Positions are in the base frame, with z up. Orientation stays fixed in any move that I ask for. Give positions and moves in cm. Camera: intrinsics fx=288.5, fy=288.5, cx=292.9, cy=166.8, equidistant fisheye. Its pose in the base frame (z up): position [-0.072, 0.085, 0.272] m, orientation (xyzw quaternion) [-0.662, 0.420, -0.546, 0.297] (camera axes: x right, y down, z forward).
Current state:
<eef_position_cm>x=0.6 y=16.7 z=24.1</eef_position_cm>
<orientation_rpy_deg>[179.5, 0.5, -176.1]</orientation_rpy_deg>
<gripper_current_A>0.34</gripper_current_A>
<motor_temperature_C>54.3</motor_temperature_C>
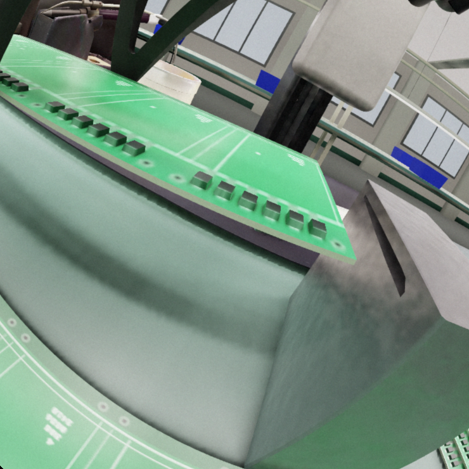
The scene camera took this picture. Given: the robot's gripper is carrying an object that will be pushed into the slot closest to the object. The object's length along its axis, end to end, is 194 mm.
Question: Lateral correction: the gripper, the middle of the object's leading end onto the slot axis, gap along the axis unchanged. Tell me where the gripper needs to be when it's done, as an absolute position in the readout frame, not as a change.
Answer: x=1.2 y=16.6 z=23.7
